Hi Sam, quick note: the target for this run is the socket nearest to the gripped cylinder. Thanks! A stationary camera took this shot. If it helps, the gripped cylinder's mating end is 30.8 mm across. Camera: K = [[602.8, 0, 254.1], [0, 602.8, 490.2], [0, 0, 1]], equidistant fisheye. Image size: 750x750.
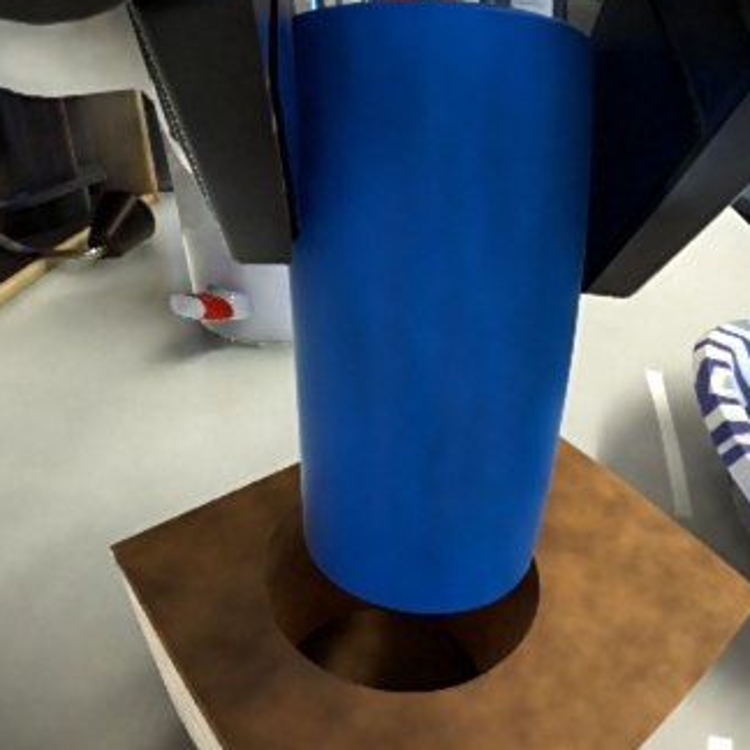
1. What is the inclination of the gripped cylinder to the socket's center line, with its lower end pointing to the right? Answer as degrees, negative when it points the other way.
1.5
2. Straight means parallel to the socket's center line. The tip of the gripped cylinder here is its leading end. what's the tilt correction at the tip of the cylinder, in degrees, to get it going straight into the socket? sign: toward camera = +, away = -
-8.7°
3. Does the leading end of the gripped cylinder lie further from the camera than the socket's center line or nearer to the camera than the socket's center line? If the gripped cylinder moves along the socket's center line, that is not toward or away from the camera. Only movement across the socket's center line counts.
Further
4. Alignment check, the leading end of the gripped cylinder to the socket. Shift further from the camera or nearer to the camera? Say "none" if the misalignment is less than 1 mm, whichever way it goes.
Nearer
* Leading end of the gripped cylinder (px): (418, 533)
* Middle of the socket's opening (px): (403, 566)
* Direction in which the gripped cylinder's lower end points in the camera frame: [0.07, 0.83, 0.56]
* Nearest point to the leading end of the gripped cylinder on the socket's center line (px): (404, 555)
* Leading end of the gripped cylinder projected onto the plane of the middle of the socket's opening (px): (416, 545)
